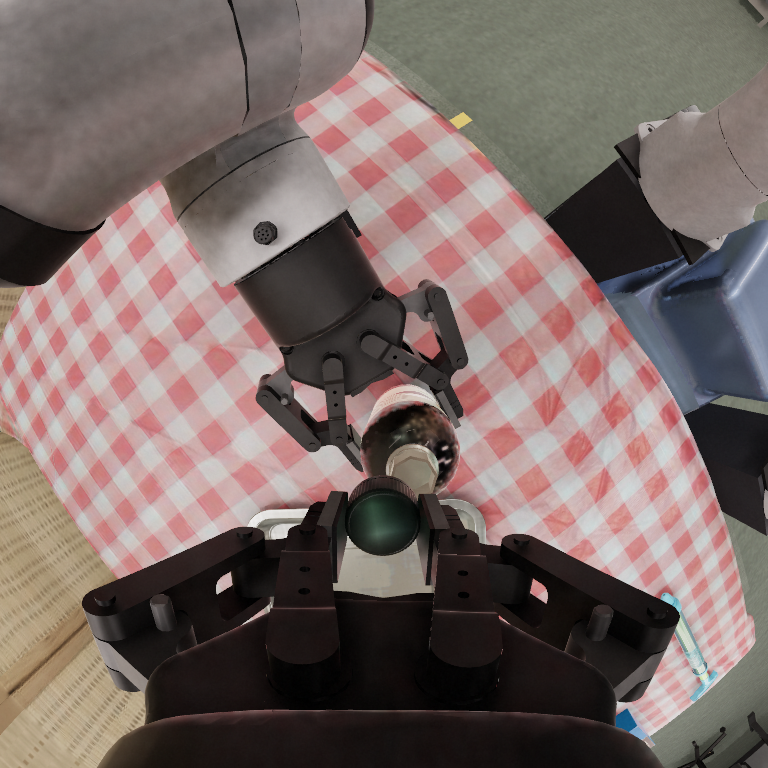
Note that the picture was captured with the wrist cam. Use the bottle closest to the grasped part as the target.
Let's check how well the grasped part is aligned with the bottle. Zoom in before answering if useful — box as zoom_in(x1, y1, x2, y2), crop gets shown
zoom_in(310, 430, 470, 590)
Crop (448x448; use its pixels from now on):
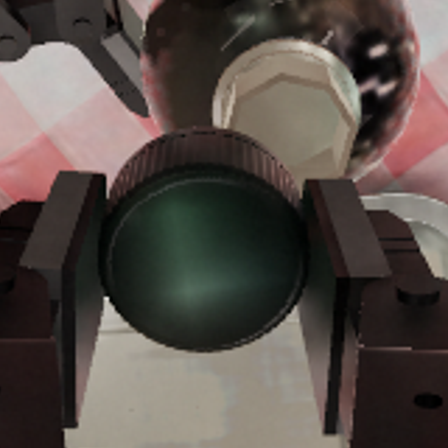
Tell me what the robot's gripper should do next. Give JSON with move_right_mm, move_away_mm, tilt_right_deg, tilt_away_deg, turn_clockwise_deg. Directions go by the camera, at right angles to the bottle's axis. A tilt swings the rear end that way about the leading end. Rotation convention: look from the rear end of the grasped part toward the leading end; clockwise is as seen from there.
{"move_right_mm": 14.3, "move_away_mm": -1.0, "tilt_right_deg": -2, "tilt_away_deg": 0, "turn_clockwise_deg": 0}
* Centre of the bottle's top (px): (290, 137)
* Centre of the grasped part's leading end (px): (204, 217)
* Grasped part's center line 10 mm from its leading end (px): (204, 244)
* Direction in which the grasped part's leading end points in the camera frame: [0.00, -0.08, 1.00]
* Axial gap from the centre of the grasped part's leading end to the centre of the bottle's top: 33.1 mm
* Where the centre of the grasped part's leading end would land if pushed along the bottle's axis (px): (210, 145)
